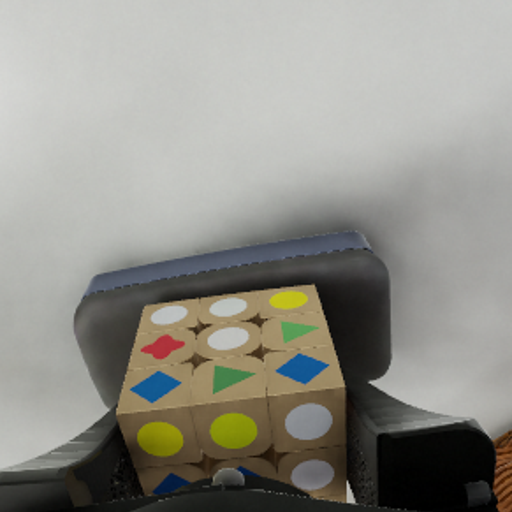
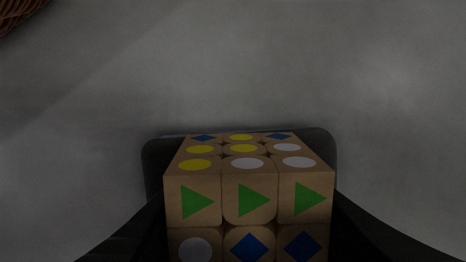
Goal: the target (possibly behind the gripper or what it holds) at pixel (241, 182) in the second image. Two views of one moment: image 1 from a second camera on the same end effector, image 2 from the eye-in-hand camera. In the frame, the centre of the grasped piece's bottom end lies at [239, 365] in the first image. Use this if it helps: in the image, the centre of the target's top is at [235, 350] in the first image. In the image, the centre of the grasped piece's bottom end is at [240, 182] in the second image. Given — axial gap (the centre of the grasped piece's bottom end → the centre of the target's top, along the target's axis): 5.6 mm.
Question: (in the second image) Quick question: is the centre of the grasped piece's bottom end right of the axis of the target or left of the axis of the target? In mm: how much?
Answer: left, 0.8 mm
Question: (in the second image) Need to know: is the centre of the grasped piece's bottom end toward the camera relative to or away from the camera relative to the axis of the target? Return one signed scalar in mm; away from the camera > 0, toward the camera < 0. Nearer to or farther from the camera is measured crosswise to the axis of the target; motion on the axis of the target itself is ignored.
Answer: -2.4
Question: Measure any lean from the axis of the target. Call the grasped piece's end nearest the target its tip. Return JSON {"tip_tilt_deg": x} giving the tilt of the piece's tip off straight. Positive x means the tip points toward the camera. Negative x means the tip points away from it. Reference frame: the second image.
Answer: {"tip_tilt_deg": 5}
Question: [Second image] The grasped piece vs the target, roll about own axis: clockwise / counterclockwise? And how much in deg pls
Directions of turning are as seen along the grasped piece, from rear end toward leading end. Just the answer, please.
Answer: clockwise, 3 degrees
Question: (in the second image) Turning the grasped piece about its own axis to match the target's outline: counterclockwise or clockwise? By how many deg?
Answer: counterclockwise, 3 degrees
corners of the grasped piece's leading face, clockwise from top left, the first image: [144, 304], [314, 283], [323, 417], [177, 433]
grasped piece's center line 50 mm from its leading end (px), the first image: [241, 467]
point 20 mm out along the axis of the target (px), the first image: [236, 388]
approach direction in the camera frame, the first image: [-0.07, -0.64, 0.77]
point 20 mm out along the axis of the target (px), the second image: [244, 196]
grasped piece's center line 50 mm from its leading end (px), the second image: [248, 239]
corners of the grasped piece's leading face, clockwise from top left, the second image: [187, 133], [292, 131], [288, 225], [192, 228]
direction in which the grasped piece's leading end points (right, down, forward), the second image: [-0.03, -0.23, 0.97]
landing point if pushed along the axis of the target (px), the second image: [239, 178]
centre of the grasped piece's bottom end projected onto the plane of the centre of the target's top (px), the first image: [239, 355]
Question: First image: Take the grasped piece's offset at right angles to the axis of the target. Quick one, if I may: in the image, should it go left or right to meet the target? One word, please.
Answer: left
